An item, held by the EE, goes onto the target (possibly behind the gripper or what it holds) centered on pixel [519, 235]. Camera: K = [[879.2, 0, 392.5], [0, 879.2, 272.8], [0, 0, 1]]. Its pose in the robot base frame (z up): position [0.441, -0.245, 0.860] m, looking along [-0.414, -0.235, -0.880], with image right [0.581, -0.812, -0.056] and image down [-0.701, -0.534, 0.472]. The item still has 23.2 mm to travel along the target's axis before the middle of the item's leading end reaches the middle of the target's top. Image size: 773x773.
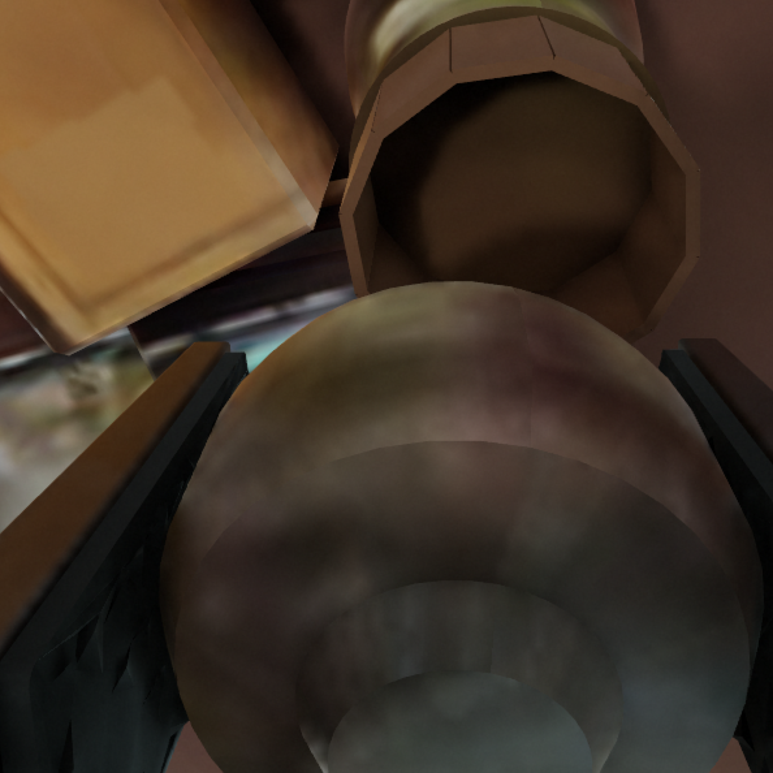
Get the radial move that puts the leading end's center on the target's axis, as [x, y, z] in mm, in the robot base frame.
[15.1, 3.0, 0.0]
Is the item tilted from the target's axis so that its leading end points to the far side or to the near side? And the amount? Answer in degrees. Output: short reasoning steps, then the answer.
Leading end at (452, 496)
20 mm back along its center line: (457, 685)
If it were straight, that would be at (454, 706)
The difference has a component of 20.2 px to the near side
At about 10.02 px/mm, that's 20.2 / 10.02 = 2.0 mm
Its rear end leans asin(2.0 / 20) = 6° that way, so its leading end points to the far side
=> 6 degrees to the far side
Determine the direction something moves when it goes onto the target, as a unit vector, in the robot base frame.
[0.00, 0.00, -1.00]
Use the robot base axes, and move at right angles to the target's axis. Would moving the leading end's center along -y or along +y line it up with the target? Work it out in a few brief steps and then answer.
Move right ≈ 7.9 mm, along [0.67, -0.74, 0.00]
Move to the far side ≈ -13.2 mm, along [-0.74, -0.67, 0.00]
y: 7.9 × -0.74 + -13.2 × -0.67 = 3.0 mm
=> +y
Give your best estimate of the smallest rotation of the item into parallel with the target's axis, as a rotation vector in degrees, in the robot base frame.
[3, -5, 0]
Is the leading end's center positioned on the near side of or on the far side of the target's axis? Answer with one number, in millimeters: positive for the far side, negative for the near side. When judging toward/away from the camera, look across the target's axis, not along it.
13.2
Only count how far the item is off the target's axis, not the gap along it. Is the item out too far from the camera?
Yes
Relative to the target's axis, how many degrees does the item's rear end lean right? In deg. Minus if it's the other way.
1
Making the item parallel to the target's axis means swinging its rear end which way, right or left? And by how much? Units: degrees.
1 degree left
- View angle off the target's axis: 26 degrees
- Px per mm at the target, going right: 9.9
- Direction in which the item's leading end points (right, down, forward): [0.05, -0.38, 0.92]
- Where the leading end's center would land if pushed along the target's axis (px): (452, 349)
